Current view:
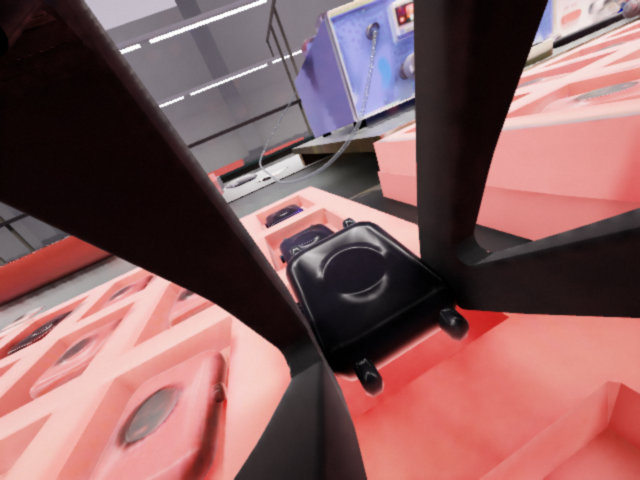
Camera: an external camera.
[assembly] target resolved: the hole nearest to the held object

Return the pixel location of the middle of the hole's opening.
(359, 299)
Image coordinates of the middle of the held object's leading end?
(360, 291)
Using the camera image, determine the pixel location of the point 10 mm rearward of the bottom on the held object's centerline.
(353, 268)
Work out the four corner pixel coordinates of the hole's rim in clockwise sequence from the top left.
(279, 288), (375, 237), (513, 319), (323, 440)
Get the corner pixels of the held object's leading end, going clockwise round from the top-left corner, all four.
(286, 276), (371, 230), (468, 314), (341, 395)
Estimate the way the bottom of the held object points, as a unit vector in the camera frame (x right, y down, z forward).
[0.28, 0.73, 0.62]
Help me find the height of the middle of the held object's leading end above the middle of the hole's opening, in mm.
7.8 mm
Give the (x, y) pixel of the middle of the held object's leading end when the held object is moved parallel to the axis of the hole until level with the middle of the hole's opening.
(368, 310)
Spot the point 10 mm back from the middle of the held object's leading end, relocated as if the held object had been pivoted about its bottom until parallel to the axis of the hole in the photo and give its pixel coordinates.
(349, 263)
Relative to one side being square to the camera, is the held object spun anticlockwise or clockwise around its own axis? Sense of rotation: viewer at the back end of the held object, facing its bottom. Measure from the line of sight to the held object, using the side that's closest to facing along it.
anticlockwise
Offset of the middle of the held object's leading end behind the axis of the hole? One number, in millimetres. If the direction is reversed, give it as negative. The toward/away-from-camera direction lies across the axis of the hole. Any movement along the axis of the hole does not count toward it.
-6.3
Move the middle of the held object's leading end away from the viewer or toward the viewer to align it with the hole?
away
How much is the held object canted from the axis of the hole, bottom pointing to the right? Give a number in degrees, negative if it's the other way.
-3
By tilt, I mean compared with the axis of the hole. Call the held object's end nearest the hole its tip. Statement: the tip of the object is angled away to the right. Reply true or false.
false
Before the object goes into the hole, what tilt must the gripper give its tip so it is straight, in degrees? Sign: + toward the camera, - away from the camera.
+14°
